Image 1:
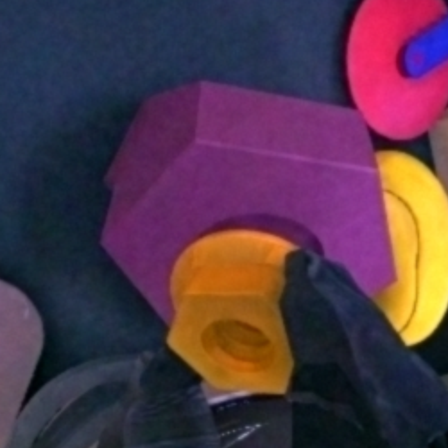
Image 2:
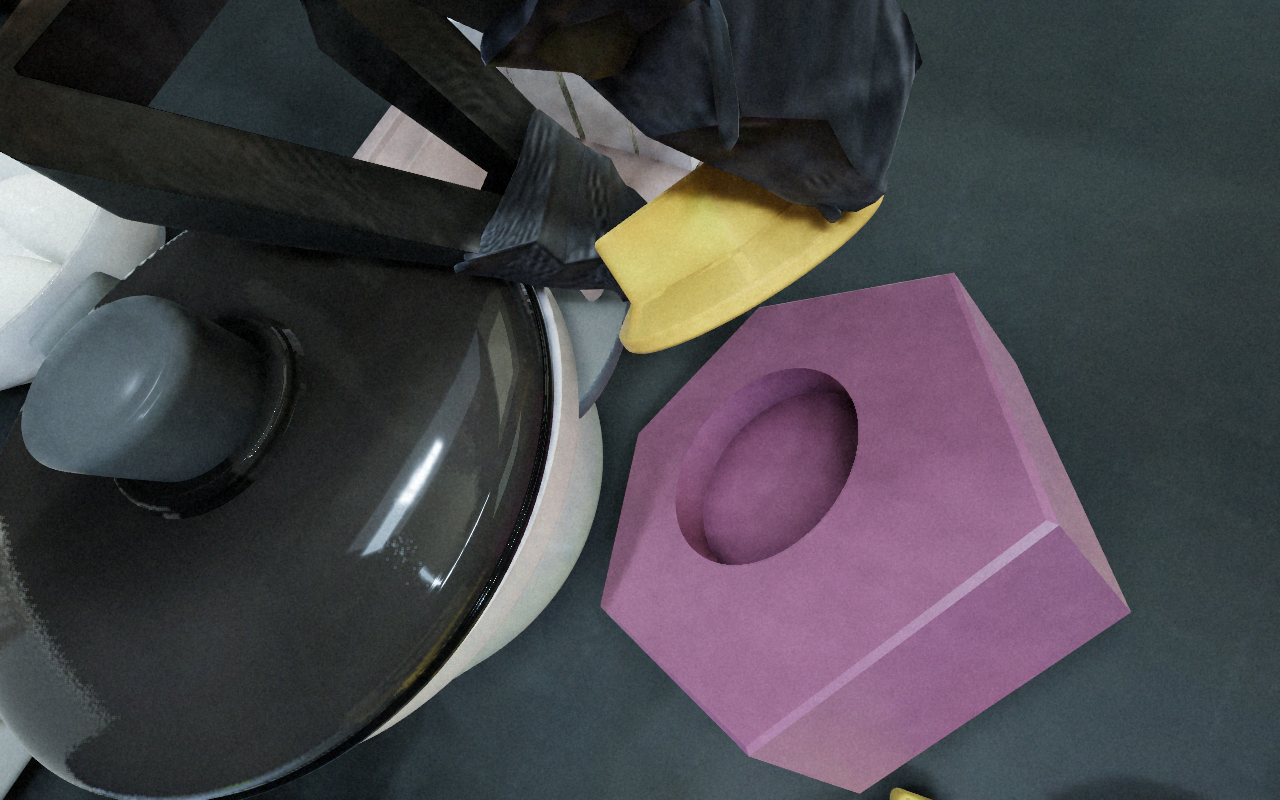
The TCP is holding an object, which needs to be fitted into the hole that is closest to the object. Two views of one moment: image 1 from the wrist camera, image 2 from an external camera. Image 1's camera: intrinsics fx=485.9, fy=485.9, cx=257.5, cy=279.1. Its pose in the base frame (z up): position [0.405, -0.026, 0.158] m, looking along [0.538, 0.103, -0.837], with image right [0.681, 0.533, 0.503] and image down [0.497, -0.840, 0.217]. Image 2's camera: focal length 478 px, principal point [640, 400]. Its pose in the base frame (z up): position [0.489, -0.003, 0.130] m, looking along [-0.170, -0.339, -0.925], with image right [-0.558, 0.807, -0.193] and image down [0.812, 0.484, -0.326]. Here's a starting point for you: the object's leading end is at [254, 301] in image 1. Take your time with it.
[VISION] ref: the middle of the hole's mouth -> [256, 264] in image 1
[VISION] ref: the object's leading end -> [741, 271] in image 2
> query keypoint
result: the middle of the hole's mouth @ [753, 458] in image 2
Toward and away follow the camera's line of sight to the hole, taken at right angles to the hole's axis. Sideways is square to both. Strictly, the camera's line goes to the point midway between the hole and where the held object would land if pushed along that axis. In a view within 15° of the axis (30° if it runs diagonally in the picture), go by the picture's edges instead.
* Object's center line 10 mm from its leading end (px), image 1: [241, 336]
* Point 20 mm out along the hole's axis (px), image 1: [257, 326]
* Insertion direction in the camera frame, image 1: [-0.02, -0.76, 0.65]
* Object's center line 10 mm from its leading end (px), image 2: [699, 199]
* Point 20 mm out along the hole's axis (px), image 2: [670, 393]
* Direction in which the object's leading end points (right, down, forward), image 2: [0.56, 0.77, 0.30]
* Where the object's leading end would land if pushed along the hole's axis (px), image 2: [858, 391]
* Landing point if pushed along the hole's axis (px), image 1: [252, 209]
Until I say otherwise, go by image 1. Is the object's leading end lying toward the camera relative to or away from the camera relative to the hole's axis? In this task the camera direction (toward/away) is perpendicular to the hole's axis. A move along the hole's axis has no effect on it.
Toward
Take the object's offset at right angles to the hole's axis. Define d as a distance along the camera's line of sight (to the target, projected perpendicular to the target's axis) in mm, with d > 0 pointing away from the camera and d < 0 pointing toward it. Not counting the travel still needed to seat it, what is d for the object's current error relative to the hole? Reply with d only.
-20
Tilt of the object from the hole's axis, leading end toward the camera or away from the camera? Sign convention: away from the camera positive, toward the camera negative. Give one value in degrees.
11
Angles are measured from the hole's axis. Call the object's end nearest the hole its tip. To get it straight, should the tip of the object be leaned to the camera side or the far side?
Lean it 11° to the camera side.
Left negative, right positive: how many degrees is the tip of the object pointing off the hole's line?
15°
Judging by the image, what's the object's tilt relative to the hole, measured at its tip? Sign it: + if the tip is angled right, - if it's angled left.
15°
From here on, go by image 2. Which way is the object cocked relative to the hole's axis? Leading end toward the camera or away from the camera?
Toward
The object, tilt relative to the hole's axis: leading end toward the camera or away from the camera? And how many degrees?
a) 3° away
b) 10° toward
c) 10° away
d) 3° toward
b
